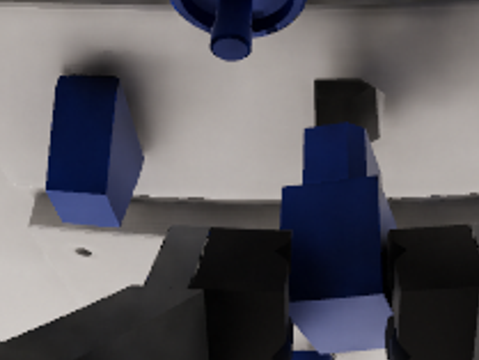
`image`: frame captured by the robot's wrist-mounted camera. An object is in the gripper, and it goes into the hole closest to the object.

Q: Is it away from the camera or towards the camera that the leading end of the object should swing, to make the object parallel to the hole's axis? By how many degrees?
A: 1° away
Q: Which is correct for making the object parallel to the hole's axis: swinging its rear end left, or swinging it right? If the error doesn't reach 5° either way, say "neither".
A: neither
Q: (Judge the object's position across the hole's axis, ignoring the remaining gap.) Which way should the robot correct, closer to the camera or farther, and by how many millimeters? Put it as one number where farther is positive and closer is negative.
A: +1.5 mm
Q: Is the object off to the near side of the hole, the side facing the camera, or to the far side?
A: near
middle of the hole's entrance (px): (345, 117)
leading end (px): (345, 155)
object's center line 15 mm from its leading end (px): (347, 249)
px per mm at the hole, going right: 6.7
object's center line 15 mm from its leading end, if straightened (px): (348, 248)
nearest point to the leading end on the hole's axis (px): (347, 161)
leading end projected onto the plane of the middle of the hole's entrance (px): (344, 111)
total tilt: 1°
